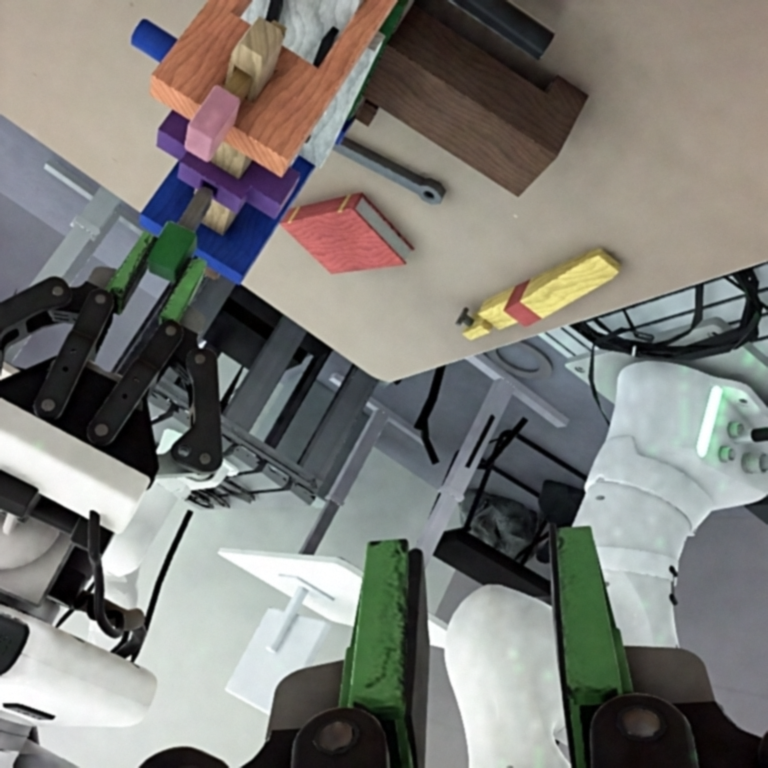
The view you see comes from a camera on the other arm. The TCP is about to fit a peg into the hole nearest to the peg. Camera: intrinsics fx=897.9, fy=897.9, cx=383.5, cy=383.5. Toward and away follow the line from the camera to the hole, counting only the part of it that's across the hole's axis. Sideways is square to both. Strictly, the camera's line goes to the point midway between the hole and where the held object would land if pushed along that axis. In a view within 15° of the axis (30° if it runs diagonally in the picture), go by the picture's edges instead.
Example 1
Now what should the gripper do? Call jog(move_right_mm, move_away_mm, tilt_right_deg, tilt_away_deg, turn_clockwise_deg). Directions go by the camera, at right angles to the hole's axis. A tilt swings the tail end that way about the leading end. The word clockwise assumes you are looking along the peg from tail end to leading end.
jog(-0.3, 4.3, -4, 4, 7)
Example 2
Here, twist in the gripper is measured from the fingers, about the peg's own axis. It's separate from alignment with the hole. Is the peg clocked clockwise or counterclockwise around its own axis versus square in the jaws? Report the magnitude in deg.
Hard to tell from this view: probably between 18° clockwise and 11° counterclockwise. A closer look or another angle would help.
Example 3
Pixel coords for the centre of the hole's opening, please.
(209, 188)
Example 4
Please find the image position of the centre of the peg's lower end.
(208, 190)
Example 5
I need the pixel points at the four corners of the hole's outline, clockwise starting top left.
(201, 179), (217, 189), (215, 197), (200, 187)
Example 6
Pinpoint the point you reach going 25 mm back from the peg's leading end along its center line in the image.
(186, 228)
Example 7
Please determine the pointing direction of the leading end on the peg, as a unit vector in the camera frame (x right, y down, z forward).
[0.37, -0.84, 0.39]
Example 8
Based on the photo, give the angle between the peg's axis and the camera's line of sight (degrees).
61
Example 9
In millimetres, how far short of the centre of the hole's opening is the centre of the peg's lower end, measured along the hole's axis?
3 mm
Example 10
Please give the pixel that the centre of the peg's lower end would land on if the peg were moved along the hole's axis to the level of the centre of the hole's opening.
(211, 185)
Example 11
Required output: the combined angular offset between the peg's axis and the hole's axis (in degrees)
5
